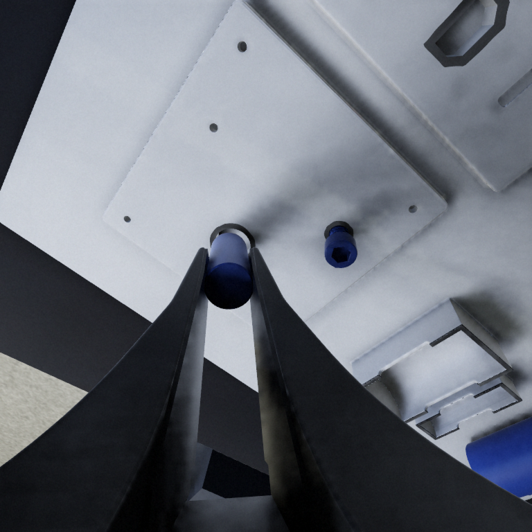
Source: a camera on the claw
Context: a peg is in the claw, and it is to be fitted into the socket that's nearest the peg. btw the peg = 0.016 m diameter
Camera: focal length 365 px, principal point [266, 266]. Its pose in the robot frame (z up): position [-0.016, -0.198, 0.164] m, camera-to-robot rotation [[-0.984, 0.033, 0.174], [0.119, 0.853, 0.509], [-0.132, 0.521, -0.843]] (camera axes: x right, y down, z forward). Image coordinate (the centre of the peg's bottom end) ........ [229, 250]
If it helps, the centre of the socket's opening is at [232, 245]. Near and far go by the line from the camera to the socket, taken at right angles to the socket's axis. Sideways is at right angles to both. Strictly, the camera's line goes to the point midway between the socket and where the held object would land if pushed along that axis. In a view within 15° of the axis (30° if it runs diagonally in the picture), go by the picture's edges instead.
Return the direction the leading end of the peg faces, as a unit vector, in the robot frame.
[0.25, 0.23, -0.94]
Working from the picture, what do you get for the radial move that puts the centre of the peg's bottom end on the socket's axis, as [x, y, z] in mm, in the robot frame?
[0.3, 1.6, 0.0]
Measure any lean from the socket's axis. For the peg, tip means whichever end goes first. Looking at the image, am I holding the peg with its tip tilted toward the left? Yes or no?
Yes
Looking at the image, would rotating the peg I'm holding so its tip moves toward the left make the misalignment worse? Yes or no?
Yes
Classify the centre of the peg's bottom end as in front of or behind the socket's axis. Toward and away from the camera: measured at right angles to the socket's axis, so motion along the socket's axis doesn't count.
in front
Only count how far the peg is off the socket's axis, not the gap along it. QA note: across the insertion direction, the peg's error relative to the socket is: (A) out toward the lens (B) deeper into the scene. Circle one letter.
A
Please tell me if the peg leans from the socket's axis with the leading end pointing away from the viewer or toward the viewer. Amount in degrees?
19 degrees away
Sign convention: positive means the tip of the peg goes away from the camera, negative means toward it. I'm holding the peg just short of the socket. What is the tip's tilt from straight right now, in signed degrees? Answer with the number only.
19
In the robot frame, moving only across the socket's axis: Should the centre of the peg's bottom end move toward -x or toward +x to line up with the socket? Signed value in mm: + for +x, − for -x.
0
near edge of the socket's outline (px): [239, 230]
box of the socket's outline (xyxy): [214, 228, 250, 260]
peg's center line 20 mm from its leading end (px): [229, 262]
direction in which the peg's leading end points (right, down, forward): [-0.10, -0.28, 0.95]
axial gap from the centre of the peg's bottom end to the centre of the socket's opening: 8 mm
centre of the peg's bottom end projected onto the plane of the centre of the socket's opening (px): [232, 242]
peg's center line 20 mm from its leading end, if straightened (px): [218, 274]
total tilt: 20 degrees
